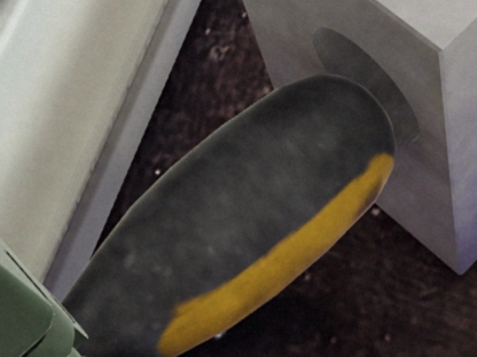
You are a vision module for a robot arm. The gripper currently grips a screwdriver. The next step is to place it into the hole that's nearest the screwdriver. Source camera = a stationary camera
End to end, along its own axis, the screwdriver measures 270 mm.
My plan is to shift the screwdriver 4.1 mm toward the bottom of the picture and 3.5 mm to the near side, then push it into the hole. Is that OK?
No. That move goes the wrong way. Swing the screwdriver's rear end 3° toward the bottom of the picture and 4° to the far side, pivoting on its leading end. Shift the screwdriver 4.1 mm toward the top of the picture and 3.5 mm to the near side. Then push it straight in.
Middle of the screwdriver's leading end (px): [372, 106]
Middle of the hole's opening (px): [365, 85]
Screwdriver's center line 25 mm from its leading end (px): [282, 182]
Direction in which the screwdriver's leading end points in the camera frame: [0.72, -0.60, 0.36]
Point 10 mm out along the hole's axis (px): [330, 118]
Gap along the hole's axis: 0.7 mm
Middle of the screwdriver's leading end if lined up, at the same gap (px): [362, 87]
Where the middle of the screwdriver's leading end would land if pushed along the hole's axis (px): [375, 103]
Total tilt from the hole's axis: 5°
